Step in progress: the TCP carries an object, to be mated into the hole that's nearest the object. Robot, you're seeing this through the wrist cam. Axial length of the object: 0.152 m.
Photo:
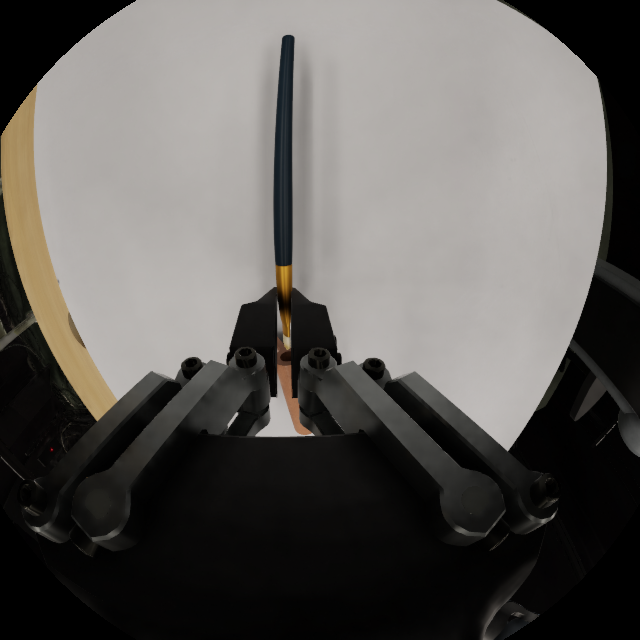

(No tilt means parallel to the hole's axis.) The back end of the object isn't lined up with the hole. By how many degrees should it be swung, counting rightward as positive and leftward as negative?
-8.4°
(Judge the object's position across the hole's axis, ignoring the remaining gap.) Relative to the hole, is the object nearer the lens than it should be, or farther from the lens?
Farther
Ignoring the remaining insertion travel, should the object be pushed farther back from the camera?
No.
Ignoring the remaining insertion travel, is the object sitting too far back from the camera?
Yes.
